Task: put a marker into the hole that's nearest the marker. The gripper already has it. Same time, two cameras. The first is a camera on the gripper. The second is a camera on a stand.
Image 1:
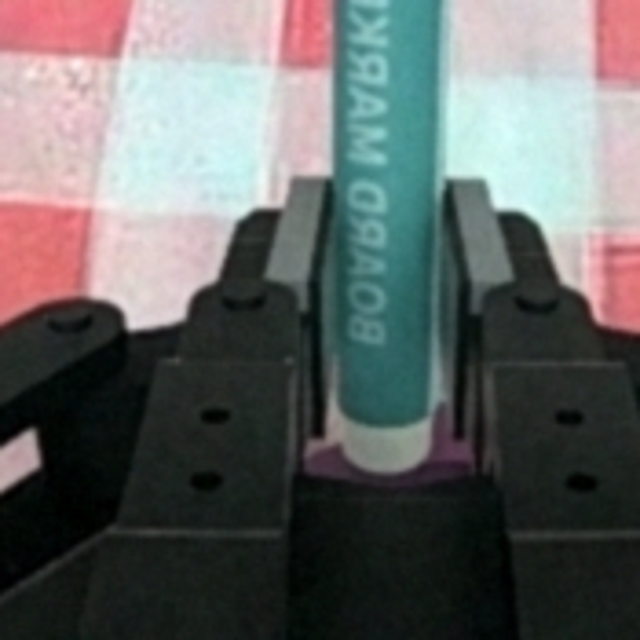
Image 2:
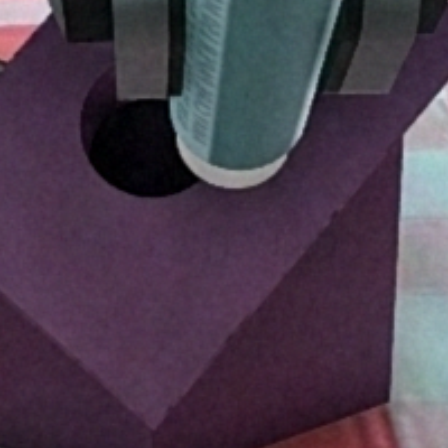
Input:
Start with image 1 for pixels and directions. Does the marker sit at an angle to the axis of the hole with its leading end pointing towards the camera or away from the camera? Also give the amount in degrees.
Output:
13 degrees away

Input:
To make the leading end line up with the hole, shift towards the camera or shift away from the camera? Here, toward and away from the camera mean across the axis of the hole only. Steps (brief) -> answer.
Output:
Leading end at (386, 450), hole at (448, 483)
Gap along the axis ≈ 4.9 mm
Pushed straight in, it lands at (386, 477)
Its miss has a component of 5.5 px away from the camera
Scale that way ≈ 2.63 px/mm
Offset = 5.5 / 2.63 = 2.1 mm
So: Towards

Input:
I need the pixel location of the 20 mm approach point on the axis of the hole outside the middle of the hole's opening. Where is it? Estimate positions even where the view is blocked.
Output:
(451, 366)

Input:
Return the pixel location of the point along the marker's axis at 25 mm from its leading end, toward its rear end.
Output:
(387, 315)

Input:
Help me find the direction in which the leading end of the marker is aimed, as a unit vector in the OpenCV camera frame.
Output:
[-0.03, 0.94, 0.35]

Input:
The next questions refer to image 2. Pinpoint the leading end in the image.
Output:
(233, 137)

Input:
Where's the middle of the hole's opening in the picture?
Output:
(152, 125)

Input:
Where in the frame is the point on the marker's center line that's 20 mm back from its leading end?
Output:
(244, 71)

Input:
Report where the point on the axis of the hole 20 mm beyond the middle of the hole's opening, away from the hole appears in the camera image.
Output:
(153, 100)

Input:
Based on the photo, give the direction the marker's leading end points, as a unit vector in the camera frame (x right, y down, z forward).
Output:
[0.04, 0.35, 0.94]

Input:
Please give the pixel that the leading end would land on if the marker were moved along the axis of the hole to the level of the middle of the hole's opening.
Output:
(230, 142)

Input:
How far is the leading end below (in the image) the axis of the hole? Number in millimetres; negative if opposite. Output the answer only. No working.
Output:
2.2
